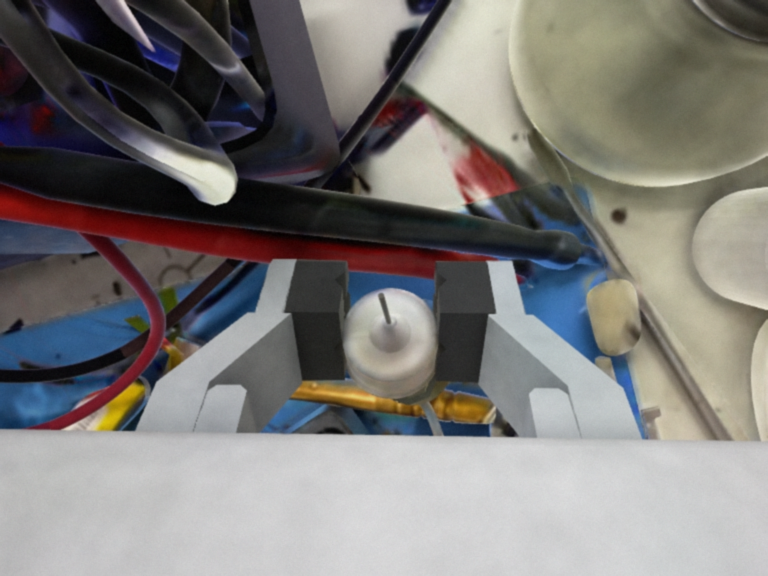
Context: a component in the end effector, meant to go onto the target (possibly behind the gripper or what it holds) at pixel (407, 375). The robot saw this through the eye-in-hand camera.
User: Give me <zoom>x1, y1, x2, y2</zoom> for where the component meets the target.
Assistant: <zoom>220, 170, 620, 570</zoom>
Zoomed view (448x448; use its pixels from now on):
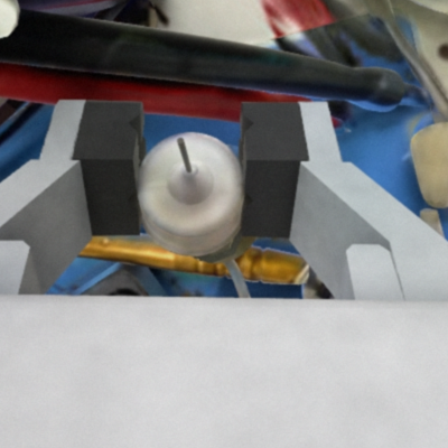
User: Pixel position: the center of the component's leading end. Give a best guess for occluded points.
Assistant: [192, 201]
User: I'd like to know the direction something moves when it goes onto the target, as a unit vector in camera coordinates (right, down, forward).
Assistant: [0.13, -0.10, 0.99]
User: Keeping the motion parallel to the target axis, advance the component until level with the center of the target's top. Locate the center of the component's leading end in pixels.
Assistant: [199, 186]
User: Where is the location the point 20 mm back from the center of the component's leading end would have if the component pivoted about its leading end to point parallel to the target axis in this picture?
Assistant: [176, 229]
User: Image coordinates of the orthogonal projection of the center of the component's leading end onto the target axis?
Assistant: [203, 249]
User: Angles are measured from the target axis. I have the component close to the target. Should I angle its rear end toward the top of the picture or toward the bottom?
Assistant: Bottom
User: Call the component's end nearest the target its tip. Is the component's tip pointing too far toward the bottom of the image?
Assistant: Yes
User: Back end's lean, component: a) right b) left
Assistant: a
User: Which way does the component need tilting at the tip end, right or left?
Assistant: Right
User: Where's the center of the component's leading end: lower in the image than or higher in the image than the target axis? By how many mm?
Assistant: 8.8 mm higher
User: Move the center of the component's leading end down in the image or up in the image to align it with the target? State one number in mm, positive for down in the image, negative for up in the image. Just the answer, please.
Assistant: +8.8
